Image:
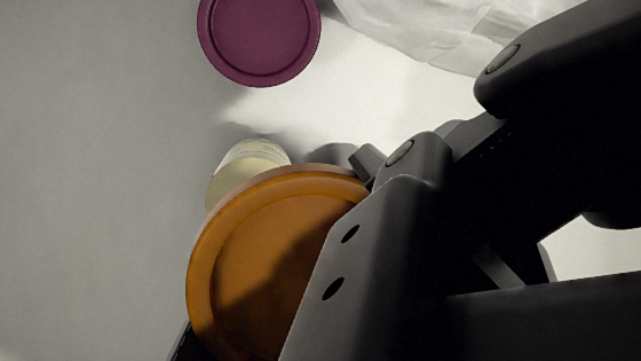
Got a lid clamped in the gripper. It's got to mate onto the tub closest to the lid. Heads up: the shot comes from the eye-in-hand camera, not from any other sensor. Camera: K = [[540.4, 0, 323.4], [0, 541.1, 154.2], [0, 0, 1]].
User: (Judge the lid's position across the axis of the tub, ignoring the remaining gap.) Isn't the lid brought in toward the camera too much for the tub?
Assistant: Yes
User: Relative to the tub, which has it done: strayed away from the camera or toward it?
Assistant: toward
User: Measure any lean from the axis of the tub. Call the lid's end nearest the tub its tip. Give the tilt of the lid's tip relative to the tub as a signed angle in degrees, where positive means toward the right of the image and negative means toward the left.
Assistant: -4°
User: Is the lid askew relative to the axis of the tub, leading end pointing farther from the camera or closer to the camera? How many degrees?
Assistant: Farther, 2 degrees
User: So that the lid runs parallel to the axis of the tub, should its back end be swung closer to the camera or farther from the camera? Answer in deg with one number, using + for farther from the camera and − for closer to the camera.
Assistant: +2
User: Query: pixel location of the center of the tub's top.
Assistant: (252, 203)
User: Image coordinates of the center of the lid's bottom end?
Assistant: (306, 274)
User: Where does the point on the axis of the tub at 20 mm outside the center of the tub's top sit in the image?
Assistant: (250, 219)
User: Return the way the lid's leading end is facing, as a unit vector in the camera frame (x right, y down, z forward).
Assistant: [-0.15, -0.23, 0.96]
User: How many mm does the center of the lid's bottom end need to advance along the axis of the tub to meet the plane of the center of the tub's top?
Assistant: 124.2 mm
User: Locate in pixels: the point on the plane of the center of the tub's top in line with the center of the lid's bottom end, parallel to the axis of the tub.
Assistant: (292, 141)
